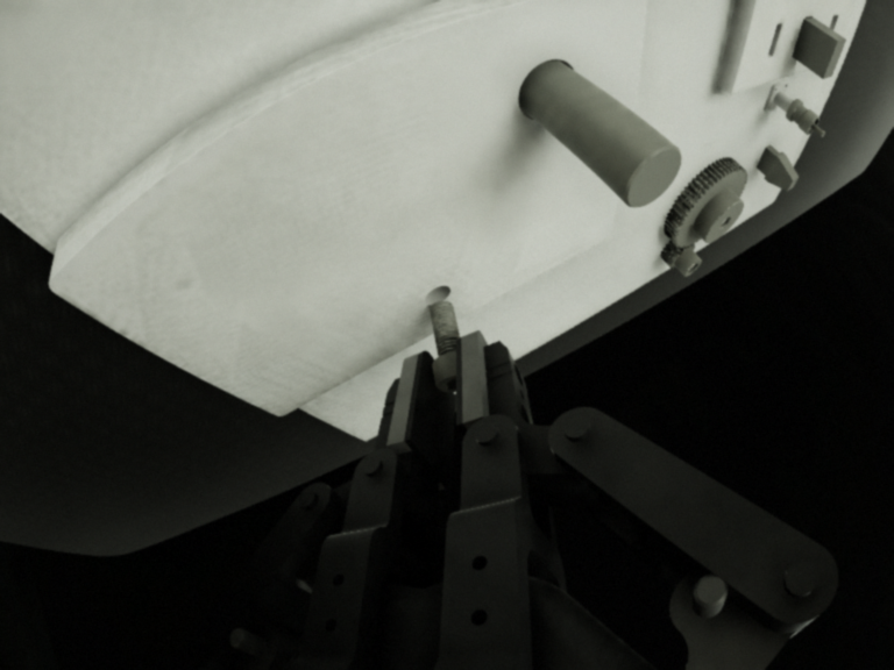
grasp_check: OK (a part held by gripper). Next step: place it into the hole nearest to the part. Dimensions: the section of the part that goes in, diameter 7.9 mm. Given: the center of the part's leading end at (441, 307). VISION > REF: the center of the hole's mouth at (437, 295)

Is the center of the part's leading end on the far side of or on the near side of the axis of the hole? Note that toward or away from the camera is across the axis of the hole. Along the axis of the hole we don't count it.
Far side
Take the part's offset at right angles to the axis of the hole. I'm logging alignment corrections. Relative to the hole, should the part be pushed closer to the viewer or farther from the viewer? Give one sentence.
It should be pushed closer to the viewer.
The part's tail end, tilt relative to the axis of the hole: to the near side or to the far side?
Near side
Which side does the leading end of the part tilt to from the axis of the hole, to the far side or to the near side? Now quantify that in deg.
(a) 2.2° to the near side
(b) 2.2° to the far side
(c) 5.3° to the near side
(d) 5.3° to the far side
d
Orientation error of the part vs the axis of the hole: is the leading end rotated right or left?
Right
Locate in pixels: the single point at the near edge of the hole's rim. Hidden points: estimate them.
(434, 289)
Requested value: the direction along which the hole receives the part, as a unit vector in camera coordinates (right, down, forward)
[-0.44, -0.78, 0.45]
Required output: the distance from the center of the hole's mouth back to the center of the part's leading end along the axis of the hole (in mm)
2.6 mm
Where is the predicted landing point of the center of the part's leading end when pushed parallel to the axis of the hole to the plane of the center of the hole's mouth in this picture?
(438, 301)
